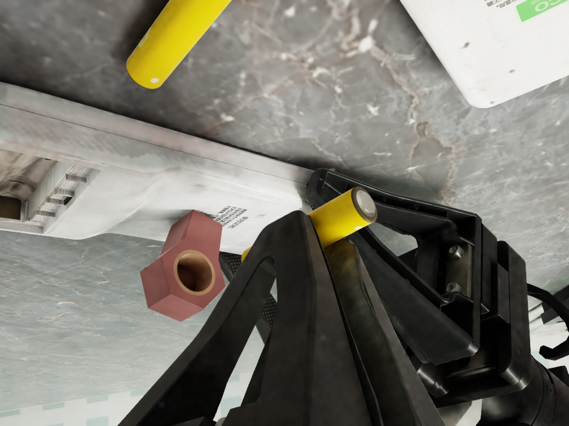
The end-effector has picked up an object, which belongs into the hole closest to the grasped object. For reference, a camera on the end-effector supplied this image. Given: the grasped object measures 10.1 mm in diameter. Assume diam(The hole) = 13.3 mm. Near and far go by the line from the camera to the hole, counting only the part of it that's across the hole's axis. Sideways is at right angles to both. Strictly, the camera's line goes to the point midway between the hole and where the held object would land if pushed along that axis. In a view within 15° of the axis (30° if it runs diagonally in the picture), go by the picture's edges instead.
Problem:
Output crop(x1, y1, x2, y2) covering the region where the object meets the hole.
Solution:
crop(150, 140, 380, 370)
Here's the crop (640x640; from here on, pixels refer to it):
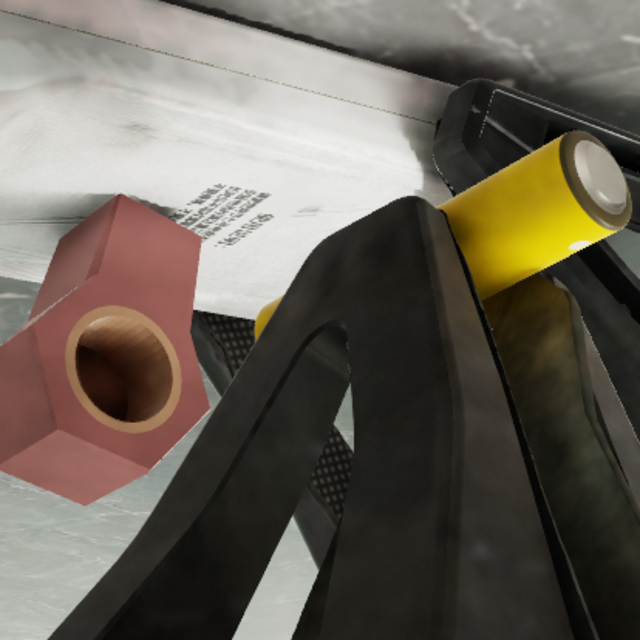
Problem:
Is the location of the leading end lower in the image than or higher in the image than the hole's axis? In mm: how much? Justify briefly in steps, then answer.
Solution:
Leading end at (280, 350), hole at (124, 368)
Gap along the axis ≈ 25.4 mm
Pushed straight in, it lands at (153, 422)
Its miss has a component of 61.0 px toward the bottom of the picture
Scale that way ≈ 8.46 px/mm
Offset = 61.0 / 8.46 = 7.2 mm
=> lower, 7.2 mm
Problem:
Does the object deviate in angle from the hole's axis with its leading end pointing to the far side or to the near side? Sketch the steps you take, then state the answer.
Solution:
Leading end at (280, 350)
30 mm back along its center line: (493, 235)
If it were straight, that would be at (470, 243)
The difference has a component of 25.9 px to the far side
At about 6.64 px/mm, that's 25.9 / 6.64 = 3.9 mm
Its back end leans asin(3.9 / 30) = 7° that way, so its leading end points to the near side
=> near side
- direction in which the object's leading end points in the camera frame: [-0.71, 0.42, 0.56]
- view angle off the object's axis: 50°
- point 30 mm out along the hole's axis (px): (274, 275)
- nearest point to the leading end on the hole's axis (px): (248, 291)
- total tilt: 8°
